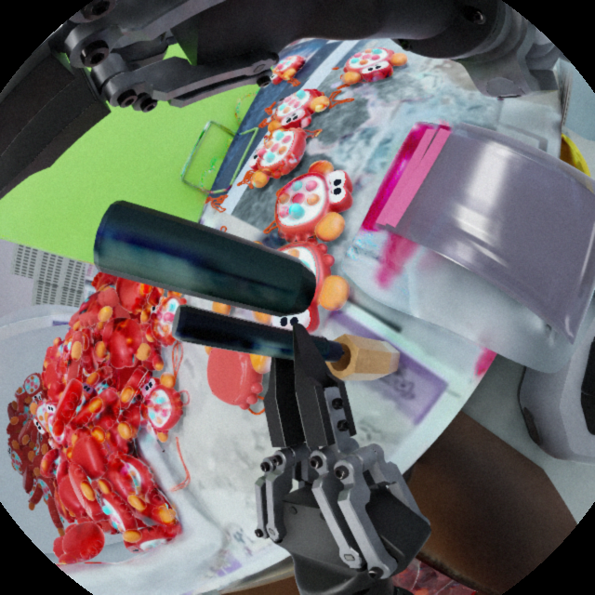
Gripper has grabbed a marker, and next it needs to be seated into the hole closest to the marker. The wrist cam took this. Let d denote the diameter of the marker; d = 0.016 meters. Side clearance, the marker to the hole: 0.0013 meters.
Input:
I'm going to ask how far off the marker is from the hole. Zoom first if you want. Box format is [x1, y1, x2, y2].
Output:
[240, 280, 370, 410]
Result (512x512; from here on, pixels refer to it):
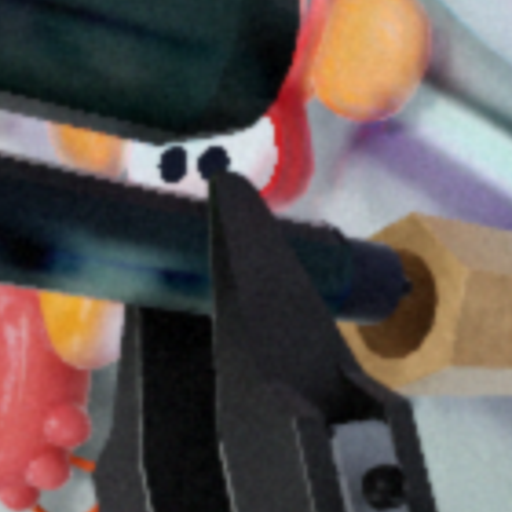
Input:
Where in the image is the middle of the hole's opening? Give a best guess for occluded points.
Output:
(394, 304)
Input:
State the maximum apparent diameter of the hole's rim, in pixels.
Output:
112
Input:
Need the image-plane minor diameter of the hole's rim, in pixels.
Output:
82
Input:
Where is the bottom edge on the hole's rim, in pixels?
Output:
(386, 360)
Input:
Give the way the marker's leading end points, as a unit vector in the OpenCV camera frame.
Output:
[0.77, 0.25, 0.59]
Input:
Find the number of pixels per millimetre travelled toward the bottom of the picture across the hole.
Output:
6.1
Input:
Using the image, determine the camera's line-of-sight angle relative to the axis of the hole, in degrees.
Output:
43
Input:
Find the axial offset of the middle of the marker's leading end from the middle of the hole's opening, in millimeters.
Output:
2.1
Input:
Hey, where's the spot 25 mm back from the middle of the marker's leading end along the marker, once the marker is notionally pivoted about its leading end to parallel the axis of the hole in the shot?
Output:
(293, 273)
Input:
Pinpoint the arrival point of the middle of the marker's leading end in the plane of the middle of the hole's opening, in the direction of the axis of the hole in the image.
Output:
(417, 289)
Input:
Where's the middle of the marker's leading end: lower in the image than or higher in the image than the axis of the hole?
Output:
higher
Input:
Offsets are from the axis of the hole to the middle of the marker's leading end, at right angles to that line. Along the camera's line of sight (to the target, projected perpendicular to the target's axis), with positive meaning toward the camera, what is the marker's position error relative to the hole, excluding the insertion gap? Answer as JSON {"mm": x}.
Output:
{"mm": 4.6}
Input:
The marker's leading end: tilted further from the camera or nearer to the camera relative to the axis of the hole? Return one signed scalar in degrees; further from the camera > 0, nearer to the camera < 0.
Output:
1
